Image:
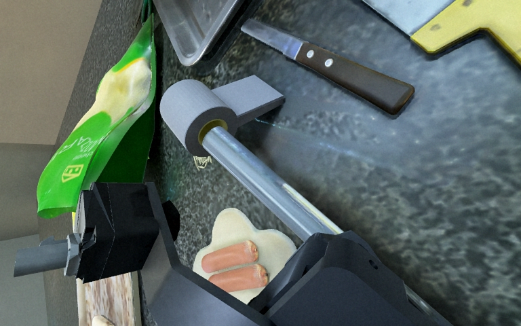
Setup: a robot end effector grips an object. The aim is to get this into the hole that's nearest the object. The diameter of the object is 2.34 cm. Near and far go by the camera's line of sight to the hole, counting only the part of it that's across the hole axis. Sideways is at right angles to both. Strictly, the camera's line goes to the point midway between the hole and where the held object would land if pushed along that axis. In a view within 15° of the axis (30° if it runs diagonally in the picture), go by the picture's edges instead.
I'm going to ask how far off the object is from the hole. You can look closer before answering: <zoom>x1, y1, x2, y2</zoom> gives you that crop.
<zoom>150, 80, 310, 240</zoom>
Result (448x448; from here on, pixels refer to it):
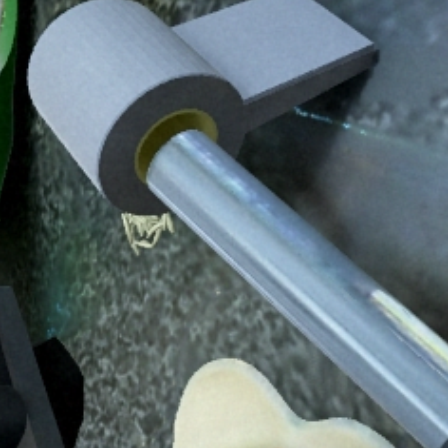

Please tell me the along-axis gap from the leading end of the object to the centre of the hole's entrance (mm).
14.1 mm

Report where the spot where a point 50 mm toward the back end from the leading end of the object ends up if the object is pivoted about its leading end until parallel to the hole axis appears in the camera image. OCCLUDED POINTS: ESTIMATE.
[275, 269]

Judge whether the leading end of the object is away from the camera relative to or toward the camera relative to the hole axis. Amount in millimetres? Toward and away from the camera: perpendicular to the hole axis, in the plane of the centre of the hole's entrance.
Toward, 11.9 mm

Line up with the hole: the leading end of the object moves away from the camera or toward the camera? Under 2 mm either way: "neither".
Away

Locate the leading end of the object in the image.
[177, 161]

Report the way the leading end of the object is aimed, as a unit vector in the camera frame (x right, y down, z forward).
[-0.72, -0.62, 0.30]

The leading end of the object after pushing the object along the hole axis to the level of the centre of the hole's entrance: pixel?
[154, 135]

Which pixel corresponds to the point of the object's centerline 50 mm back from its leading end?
[295, 267]

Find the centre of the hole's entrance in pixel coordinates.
[177, 150]

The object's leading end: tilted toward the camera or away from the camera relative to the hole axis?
Toward

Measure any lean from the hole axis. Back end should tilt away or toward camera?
toward

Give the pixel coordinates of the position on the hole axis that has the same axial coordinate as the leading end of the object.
[200, 174]

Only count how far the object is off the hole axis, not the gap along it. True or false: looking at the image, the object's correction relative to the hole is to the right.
True

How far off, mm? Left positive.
2.5 mm

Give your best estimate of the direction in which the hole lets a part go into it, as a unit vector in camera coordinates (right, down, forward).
[-0.62, -0.62, 0.47]

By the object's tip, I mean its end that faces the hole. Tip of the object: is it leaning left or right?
Left.

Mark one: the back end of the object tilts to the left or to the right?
right

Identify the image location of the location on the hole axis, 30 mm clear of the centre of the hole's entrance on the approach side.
[228, 204]
